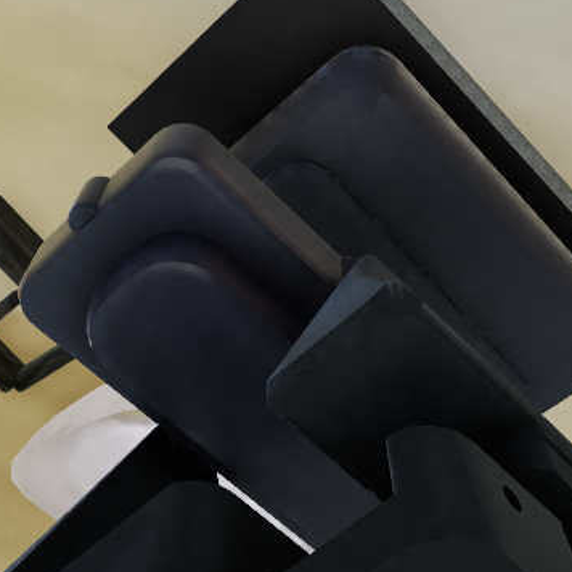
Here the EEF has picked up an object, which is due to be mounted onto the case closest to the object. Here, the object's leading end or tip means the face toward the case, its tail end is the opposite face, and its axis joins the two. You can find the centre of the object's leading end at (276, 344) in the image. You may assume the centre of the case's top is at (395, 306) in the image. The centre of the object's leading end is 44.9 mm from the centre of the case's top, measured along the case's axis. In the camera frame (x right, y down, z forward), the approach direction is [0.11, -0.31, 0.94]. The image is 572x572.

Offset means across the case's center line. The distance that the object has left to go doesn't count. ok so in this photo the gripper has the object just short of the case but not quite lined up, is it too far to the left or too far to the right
too far to the left
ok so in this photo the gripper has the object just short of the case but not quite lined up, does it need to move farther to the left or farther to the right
farther to the right
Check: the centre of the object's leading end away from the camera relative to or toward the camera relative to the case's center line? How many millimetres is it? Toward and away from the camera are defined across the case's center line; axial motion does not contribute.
12.1 mm toward
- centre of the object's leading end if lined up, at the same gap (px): (400, 404)
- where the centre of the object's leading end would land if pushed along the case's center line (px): (294, 256)
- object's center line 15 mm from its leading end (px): (275, 387)
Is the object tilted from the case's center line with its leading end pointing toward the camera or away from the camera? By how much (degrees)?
4 deg toward
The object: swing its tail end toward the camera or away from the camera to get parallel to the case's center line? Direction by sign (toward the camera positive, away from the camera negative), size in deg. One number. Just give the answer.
4
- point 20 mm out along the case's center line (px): (397, 345)
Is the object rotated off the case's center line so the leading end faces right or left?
left
